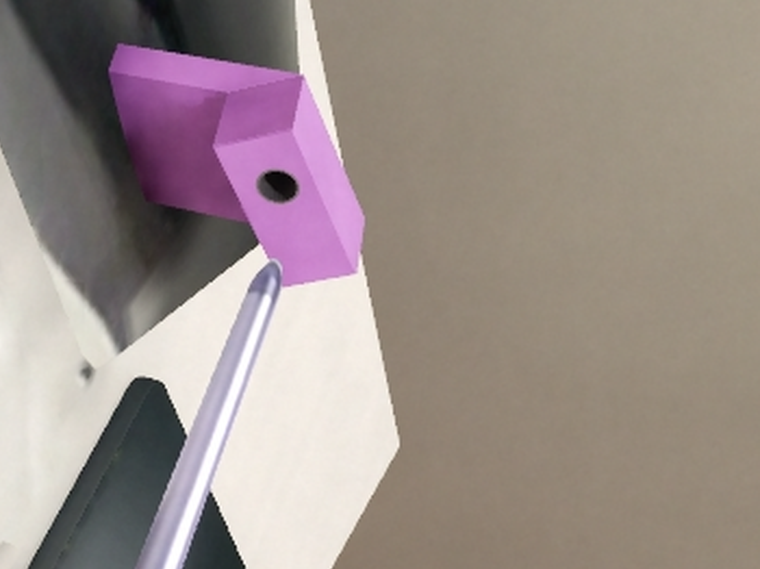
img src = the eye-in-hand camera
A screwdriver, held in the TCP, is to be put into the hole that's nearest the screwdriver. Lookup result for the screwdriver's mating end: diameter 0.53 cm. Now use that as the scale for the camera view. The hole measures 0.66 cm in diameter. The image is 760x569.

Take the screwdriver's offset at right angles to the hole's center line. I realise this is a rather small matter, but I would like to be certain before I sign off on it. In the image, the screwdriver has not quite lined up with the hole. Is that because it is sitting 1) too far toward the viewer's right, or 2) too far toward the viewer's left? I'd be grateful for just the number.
1
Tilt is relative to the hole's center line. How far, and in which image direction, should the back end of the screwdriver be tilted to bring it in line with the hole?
6° to the right
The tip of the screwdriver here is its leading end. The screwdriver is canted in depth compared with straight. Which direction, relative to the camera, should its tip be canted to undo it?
Toward the camera
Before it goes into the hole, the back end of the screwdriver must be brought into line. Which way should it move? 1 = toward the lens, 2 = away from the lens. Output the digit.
2
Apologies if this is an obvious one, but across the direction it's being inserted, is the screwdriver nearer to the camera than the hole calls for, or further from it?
further
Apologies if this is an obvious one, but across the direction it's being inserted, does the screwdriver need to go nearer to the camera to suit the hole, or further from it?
nearer
